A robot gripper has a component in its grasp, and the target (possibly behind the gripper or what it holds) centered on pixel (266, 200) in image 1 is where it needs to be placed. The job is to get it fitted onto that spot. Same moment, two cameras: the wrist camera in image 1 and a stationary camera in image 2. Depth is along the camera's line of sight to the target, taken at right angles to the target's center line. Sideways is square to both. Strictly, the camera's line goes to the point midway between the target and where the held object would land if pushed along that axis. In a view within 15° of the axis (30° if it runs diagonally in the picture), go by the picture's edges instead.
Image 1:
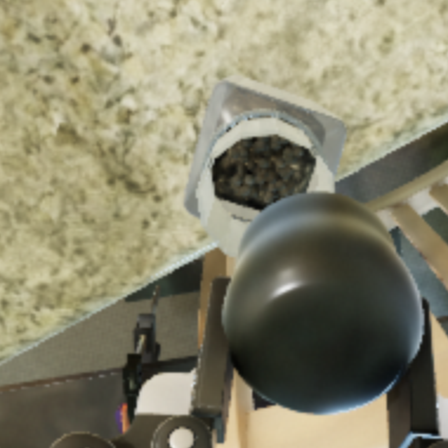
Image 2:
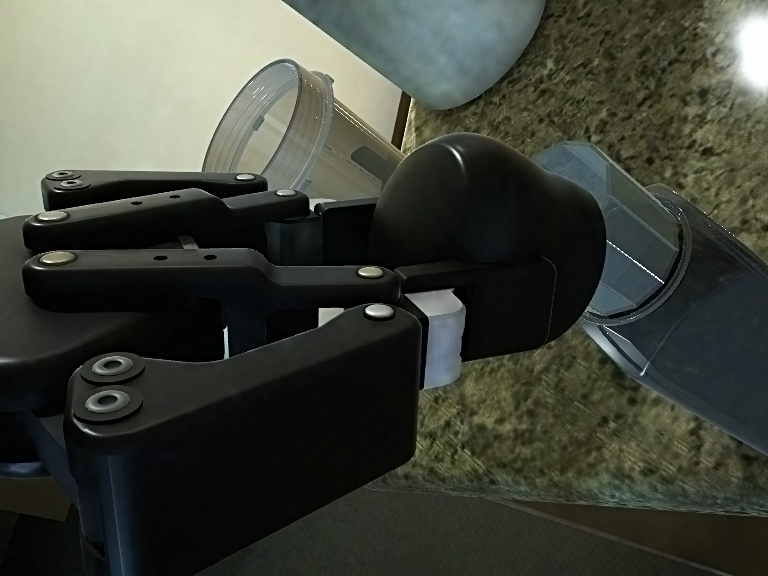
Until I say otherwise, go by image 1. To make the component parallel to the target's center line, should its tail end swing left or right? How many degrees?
right, 4°

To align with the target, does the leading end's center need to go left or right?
left

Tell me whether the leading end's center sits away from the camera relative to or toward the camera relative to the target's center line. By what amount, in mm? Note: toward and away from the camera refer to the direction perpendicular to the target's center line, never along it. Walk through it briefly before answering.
Image 1: leading end at [315, 266], target at [266, 200]
Image 2: leading end at [535, 262], target at [548, 203]
Let g be the gap along the axis, d the offset away from image 1's camera, and s the offset to the right in image 1
s ≈ 10.1 mm
In image 1 it looks 19.7 mm out along the axis: 0.23 g + 0.96 d - 0.13 s = 19.7
In image 2 it looks -6.6 mm out along the axis: 0.73 g - 0.28 d - 0.62 s = -6.6
Solving: g = 7.3 mm, d = 20.1 mm
Answer: away, 20.1 mm

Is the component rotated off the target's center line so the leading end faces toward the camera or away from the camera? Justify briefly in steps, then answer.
If it were straight, the component would be seen about 21° from end-on
It's seen about 30° from end-on
Its tail end leans 30 - 21 = 9° away from the camera, so its leading end points toward the camera
Answer: toward
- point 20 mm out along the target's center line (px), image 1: [267, 219]
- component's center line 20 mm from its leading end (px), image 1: [319, 304]
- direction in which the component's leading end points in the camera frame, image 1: [-0.02, -0.51, 0.86]
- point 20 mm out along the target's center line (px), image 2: [504, 171]
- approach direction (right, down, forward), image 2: [0.72, 0.37, 0.59]
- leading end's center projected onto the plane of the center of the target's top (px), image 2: [551, 273]
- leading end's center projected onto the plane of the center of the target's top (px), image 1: [313, 258]

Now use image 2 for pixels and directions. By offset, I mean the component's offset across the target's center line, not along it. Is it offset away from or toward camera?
Toward

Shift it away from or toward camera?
Away

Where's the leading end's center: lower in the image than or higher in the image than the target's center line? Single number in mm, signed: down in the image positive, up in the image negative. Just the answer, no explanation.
15.1

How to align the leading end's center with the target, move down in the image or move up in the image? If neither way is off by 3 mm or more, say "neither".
up
